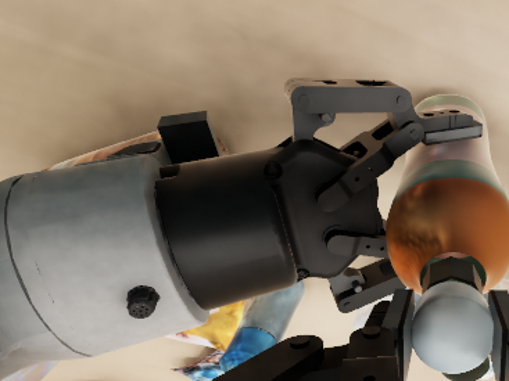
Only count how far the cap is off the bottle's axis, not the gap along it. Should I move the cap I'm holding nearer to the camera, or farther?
I should move it nearer.

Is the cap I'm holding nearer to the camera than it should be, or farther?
It's farther than it should be.

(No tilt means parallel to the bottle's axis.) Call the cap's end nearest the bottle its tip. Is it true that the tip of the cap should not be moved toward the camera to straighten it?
No

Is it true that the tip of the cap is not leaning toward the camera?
Yes
